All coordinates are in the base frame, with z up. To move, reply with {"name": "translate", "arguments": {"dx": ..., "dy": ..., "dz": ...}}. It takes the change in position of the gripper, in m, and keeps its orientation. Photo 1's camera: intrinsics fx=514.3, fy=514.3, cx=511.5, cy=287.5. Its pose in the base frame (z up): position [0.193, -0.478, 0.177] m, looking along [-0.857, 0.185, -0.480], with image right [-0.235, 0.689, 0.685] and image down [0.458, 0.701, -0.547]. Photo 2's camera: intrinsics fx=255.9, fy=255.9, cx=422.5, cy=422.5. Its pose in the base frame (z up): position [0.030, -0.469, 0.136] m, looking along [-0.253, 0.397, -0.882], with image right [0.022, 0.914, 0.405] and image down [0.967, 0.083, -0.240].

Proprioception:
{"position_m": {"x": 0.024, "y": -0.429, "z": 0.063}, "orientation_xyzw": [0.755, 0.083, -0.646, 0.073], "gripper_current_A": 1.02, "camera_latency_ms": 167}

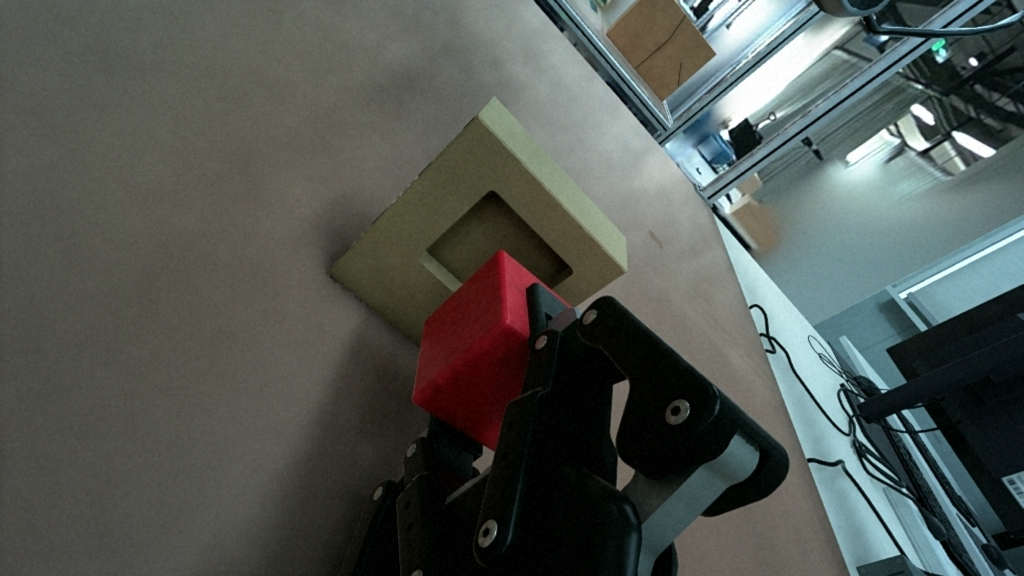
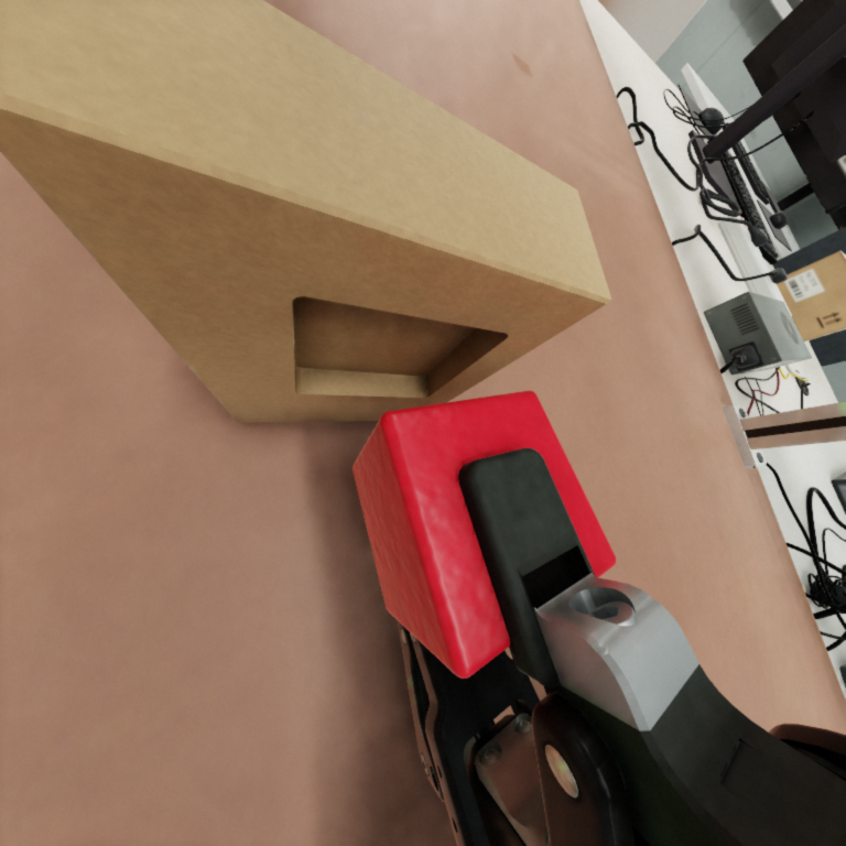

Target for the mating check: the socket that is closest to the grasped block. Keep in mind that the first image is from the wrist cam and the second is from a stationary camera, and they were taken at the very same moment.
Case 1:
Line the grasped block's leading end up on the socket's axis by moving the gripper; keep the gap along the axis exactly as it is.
{"name": "translate", "arguments": {"dx": 0.002, "dy": -0.015, "dz": 0.005}}
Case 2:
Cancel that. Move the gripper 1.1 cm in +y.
{"name": "translate", "arguments": {"dx": 0.000, "dy": 0.011, "dz": 0.000}}
